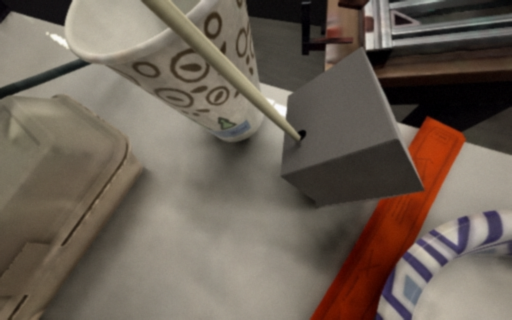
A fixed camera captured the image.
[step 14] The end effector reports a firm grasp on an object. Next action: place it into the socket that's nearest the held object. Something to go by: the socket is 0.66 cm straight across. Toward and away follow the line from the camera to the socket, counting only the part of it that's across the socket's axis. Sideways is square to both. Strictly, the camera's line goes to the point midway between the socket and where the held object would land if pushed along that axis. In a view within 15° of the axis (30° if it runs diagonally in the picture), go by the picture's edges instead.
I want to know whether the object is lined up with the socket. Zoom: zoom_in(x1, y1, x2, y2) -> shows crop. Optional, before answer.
zoom_in(250, 80, 350, 180)
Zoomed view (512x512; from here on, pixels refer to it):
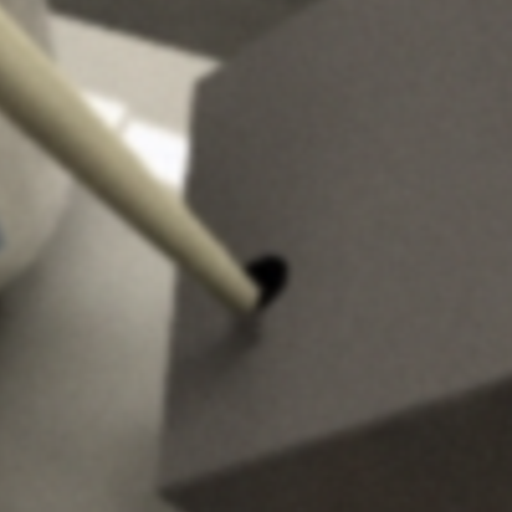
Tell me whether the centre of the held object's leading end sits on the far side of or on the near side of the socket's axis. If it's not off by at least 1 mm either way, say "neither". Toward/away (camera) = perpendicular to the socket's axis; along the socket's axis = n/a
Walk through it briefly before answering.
Leading end at [247, 303], socket at [255, 286]
Gap along the axis ≈ 2.1 mm
Pushed straight in, it lands at [261, 316]
Its miss has a component of 26.2 px to the near side
Scale that way ≈ 7.05 px/mm
Offset = 26.2 / 7.05 = 3.7 mm
So: near side
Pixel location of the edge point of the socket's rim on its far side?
[239, 271]
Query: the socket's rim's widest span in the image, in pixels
77 px
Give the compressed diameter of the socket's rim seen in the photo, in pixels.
45 px
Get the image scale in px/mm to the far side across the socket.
6.8
